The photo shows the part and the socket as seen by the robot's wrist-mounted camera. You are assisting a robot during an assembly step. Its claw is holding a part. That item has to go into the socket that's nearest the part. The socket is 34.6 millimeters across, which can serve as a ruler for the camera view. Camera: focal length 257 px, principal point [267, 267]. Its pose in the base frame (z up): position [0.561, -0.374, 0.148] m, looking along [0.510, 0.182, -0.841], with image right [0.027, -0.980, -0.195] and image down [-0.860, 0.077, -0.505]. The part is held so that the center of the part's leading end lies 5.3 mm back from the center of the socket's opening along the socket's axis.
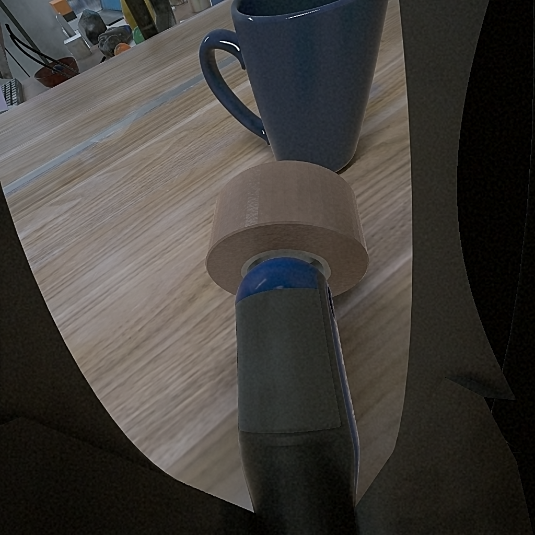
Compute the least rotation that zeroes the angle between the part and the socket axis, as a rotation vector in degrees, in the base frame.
[0, 7, -5]

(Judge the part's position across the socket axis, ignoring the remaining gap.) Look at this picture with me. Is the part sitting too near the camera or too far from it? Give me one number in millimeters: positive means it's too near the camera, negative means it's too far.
+17.8 mm

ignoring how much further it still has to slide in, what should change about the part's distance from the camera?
make it farther

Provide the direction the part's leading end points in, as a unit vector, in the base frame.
[0.99, 0.08, 0.12]

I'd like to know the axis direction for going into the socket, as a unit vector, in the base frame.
[1.00, 0.00, 0.00]

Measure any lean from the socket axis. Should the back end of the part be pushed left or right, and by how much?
Left, 6°

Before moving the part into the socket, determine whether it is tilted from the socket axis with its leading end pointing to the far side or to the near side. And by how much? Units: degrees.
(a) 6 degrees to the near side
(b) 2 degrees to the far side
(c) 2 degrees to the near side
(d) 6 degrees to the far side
a

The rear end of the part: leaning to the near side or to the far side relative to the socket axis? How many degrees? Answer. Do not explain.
6 degrees to the far side

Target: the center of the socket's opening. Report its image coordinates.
[285, 274]

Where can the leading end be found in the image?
[279, 263]

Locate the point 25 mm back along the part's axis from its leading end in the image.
[286, 330]

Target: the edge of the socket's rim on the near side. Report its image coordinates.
[285, 252]

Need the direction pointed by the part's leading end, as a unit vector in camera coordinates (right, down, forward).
[-0.07, -0.90, 0.42]

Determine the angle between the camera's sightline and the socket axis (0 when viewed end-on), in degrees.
61

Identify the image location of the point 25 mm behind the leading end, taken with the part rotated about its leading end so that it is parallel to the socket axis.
[279, 328]

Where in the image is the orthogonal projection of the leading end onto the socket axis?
[285, 285]

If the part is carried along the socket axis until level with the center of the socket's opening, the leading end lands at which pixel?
[279, 252]
